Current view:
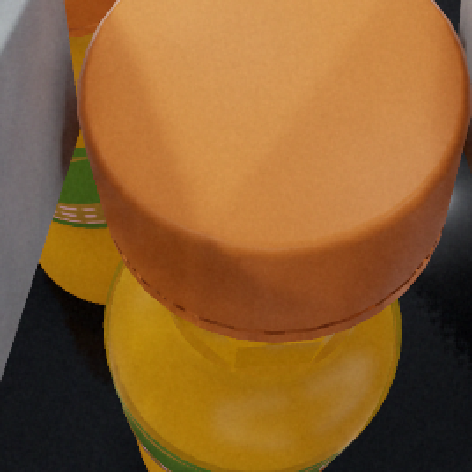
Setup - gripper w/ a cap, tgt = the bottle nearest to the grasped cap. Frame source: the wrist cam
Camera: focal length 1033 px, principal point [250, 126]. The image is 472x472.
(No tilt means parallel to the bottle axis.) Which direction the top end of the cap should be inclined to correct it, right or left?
It should be inclined to the right.

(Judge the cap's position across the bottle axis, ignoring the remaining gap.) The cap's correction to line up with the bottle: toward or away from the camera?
Away

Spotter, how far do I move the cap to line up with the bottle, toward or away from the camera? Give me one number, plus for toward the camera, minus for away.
-5.1 mm

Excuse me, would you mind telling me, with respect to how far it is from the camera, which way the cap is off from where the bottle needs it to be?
Too near the camera

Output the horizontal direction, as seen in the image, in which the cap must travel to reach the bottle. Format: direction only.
right

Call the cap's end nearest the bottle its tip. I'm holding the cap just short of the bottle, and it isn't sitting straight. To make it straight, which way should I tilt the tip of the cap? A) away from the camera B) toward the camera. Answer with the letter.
A
